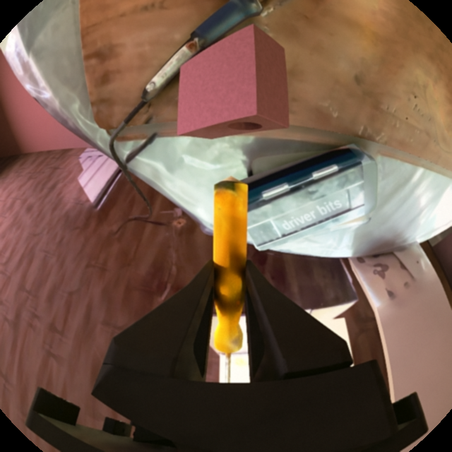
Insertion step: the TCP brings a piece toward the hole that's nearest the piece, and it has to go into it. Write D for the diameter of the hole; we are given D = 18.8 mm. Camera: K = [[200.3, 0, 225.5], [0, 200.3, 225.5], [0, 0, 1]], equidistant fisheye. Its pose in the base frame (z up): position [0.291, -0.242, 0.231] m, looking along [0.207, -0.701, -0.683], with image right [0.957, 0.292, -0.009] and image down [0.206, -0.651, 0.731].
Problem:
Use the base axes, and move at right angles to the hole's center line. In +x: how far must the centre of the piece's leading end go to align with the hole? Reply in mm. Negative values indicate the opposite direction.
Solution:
7

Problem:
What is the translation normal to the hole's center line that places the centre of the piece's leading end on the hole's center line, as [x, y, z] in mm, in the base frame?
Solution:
[7.0, 2.3, 0.2]

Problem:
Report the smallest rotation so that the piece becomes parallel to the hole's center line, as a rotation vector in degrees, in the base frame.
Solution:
[11, 3, 0]

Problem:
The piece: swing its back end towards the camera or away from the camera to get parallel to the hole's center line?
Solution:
Away

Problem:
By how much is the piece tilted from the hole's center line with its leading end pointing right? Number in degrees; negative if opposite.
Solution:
-0.4

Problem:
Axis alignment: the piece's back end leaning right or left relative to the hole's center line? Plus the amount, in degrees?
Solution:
Right, 0.4 deg

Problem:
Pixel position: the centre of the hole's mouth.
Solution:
(244, 126)

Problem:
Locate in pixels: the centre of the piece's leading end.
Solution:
(230, 175)

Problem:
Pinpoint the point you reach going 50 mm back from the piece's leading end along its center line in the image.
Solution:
(229, 267)

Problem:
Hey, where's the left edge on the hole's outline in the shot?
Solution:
(227, 126)

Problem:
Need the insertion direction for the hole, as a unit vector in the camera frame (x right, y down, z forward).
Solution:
[0.01, -0.97, -0.26]

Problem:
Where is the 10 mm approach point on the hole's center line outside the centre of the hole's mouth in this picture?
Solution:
(244, 144)

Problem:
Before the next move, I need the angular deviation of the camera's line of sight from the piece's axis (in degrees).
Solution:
79.4 deg

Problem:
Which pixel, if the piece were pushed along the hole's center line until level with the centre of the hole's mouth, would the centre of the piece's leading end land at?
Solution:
(231, 126)

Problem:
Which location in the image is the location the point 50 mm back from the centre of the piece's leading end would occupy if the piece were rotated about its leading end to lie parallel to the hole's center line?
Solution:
(229, 261)
